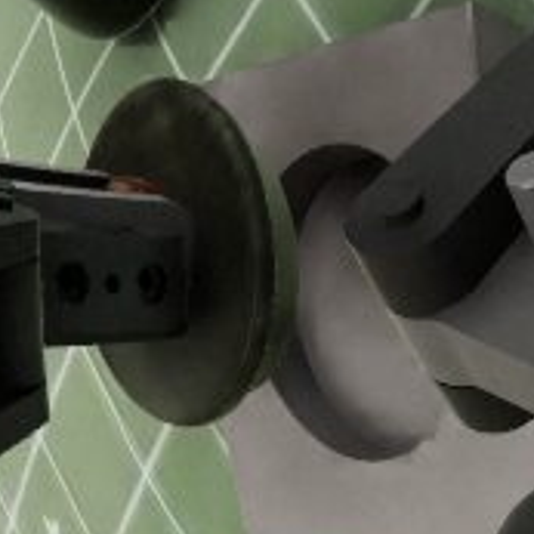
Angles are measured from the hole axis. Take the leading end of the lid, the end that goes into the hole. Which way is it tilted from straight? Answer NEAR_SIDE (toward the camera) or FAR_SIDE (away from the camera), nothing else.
FAR_SIDE
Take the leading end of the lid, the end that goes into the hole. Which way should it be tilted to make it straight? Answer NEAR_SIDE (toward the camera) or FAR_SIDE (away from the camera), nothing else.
NEAR_SIDE
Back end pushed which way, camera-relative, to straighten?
Away from the camera.
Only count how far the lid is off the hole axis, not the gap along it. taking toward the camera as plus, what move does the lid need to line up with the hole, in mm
+8 mm
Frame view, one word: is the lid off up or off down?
up
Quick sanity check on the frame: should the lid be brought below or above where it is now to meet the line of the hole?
Below
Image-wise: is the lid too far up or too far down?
Too far up
